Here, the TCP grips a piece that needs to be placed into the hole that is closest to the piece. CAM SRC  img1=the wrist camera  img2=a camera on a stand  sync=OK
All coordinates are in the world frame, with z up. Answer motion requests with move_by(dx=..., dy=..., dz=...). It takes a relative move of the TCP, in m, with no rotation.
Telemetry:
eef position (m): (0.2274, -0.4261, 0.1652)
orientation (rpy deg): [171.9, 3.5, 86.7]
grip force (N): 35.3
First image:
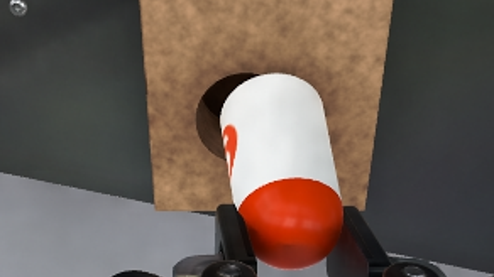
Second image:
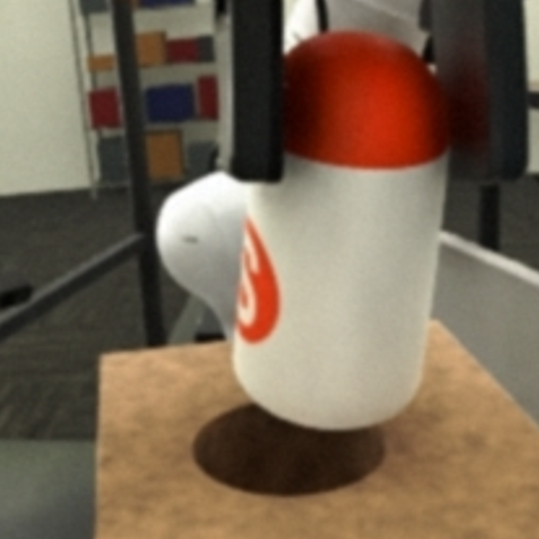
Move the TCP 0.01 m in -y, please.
move_by(dx=0.0000, dy=-0.0100, dz=0.0000)

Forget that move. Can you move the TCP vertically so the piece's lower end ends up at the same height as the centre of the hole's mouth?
move_by(dx=0.0000, dy=0.0000, dz=-0.0094)
